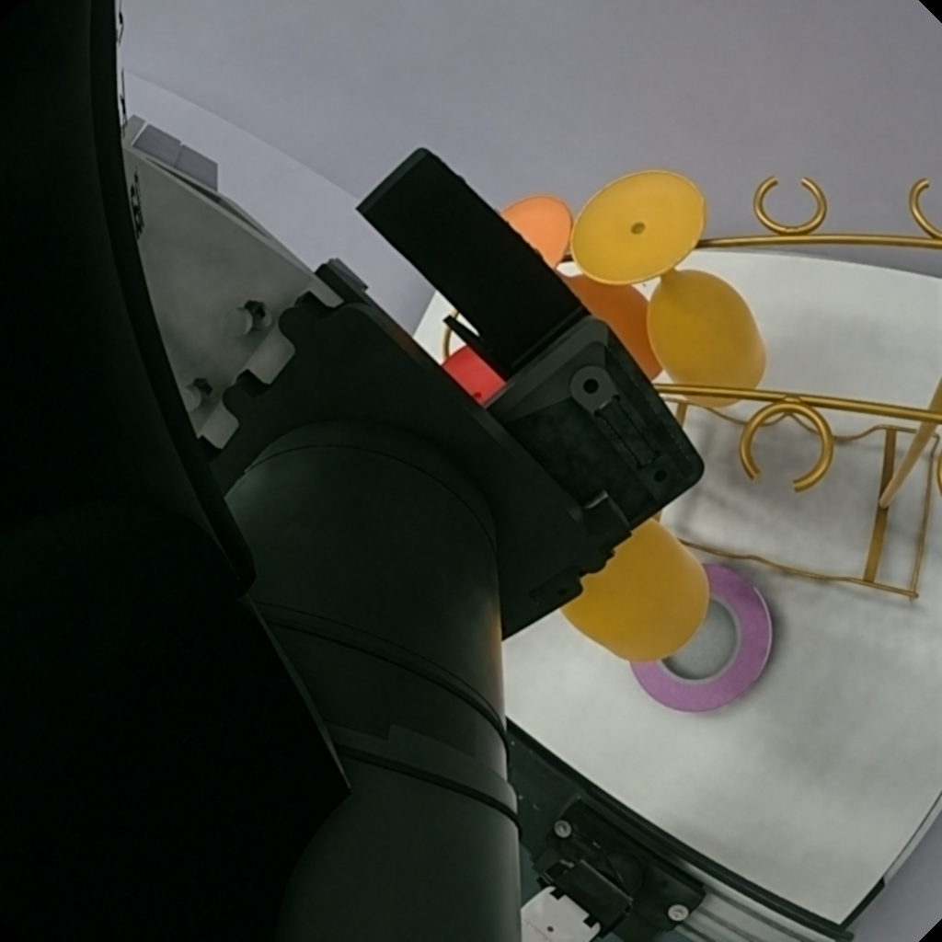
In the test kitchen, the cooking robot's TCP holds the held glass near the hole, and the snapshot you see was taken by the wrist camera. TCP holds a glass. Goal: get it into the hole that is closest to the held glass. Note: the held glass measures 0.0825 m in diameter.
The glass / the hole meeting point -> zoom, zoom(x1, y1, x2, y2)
zoom(570, 490, 790, 710)
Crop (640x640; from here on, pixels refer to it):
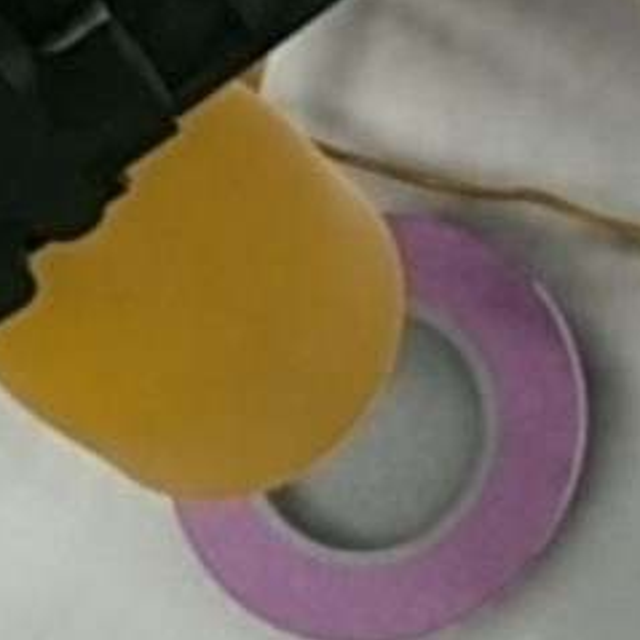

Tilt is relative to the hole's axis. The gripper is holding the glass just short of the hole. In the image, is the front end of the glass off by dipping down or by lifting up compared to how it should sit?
down

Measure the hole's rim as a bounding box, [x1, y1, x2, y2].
[250, 308, 482, 551]

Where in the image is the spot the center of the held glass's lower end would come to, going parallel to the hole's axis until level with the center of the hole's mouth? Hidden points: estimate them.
[386, 348]

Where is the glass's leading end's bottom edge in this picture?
[222, 502]

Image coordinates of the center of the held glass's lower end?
[230, 323]

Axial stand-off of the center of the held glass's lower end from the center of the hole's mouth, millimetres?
Hard to tell from nearly end-on: about 148 to 196 mm. A side view would settle it.

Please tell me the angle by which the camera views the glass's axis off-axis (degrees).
31

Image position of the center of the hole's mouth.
[364, 430]

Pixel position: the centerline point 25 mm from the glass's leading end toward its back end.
[184, 286]

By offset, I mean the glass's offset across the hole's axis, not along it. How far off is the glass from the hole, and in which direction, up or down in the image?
26.6 mm up

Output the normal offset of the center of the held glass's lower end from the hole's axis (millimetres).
28.5
